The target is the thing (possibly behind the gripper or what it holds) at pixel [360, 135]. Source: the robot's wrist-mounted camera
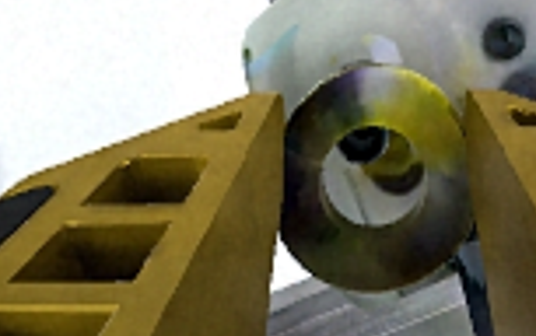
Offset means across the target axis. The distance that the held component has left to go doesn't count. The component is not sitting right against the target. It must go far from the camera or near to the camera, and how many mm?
Near to the camera, by 2.5 mm.

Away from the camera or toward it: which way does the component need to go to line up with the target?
toward
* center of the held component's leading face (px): (371, 169)
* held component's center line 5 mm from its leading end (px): (371, 181)
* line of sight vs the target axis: 19°
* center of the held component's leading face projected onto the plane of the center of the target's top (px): (372, 149)
